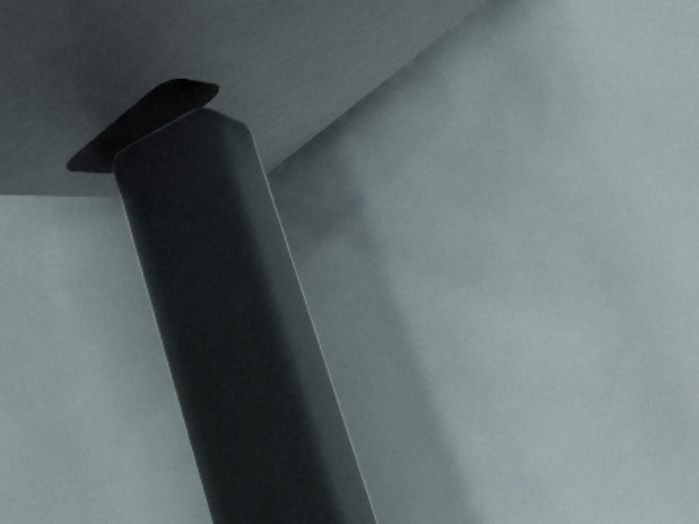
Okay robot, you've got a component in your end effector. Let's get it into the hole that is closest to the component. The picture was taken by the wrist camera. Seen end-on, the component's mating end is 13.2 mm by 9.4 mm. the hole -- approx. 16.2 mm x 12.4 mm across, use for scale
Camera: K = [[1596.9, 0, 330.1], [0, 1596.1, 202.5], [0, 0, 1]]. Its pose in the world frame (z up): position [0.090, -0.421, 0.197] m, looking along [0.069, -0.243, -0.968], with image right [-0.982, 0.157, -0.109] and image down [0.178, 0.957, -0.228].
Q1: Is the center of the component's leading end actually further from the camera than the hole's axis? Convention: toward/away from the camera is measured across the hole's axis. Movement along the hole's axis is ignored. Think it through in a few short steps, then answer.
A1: Leading end at (177, 134), hole at (143, 127)
Gap along the axis ≈ 3.6 mm
Pushed straight in, it lands at (159, 106)
Its miss has a component of 10.3 px nearer to the camera
Scale that way ≈ 3.42 px/mm
Offset = 10.3 / 3.42 = 3.0 mm
=> no
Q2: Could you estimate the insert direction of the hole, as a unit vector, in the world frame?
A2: [0.38, -0.93, 0.00]
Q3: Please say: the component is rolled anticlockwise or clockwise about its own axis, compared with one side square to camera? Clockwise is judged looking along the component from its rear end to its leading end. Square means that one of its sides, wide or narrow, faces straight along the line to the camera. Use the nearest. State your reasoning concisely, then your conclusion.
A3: Across its leading end, its midline runs from (128, 162) to (227, 105)
Square to the camera, that would run from (115, 152) to (238, 116)
So it's rolled about 30° anticlockwise
=> anticlockwise
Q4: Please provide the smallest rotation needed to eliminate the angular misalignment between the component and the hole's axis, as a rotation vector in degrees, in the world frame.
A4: [-6, -3, 13]
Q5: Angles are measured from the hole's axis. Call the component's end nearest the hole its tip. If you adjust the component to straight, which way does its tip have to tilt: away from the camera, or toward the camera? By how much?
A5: Toward the camera, 6 degrees
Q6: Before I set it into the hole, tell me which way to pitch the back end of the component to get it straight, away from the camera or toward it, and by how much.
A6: Away from the camera by 6°
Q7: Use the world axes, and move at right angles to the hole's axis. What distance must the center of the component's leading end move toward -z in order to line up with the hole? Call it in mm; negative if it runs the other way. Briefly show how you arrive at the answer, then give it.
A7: Move to the right ≈ -2.6 mm, along [-0.93, -0.38, -0.04]
Move further from the camera ≈ 3.0 mm, along [0.04, 0.02, -1.00]
z: -2.6 × -0.04 + 3.0 × -1.0 = -2.9 mm
=> 2.9
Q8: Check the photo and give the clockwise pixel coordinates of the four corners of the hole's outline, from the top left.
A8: (55, 171), (167, 76), (228, 85), (121, 174)
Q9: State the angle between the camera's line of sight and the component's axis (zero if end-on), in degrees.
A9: 65°
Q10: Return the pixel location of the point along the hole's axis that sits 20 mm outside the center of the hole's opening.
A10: (240, 288)
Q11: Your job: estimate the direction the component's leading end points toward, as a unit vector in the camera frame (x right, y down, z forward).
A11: [-0.30, -0.88, 0.36]
